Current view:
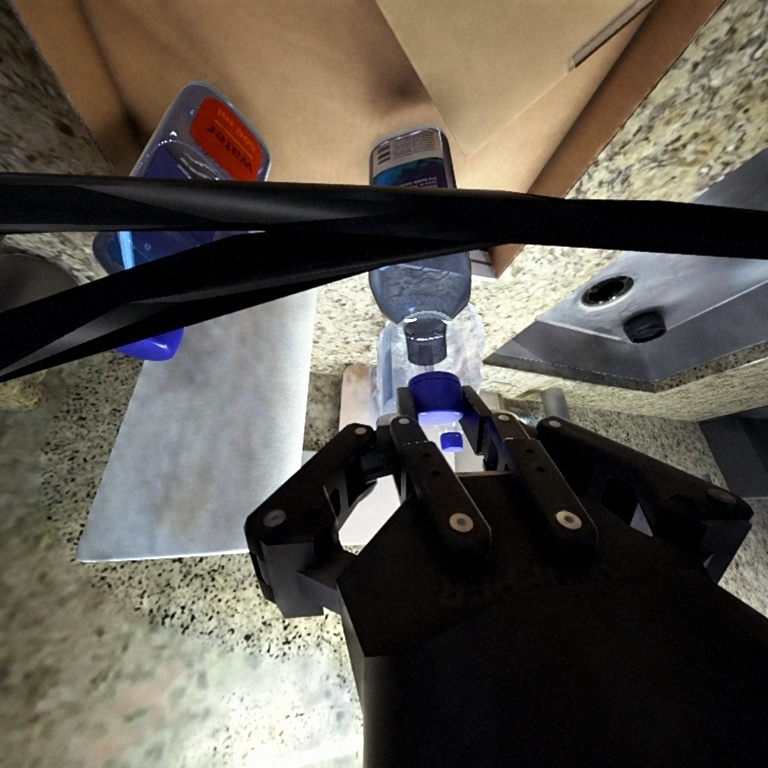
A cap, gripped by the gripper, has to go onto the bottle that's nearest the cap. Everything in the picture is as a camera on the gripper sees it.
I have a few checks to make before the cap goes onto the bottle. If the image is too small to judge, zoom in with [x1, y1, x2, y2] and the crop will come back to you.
[370, 310, 490, 430]
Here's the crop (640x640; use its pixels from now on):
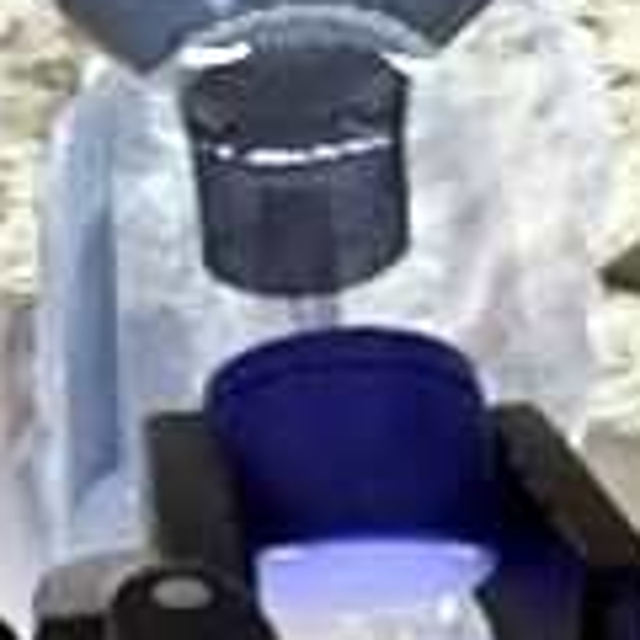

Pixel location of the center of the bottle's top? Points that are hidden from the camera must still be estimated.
[305, 249]

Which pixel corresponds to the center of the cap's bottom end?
[336, 382]

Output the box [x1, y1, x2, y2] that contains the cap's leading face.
[199, 322, 477, 434]

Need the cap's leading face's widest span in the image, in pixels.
279 px

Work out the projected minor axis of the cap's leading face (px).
109 px

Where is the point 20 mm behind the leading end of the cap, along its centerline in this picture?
[353, 564]

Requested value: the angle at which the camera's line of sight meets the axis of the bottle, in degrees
61 degrees

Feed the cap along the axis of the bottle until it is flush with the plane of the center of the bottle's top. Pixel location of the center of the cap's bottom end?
[326, 268]

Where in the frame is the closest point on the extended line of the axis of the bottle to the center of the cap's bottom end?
[316, 365]

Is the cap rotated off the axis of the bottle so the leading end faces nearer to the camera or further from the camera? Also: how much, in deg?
Nearer, 1 degree

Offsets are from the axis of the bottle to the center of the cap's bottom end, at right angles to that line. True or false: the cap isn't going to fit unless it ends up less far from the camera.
True

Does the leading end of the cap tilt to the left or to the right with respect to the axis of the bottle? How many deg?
0 degrees
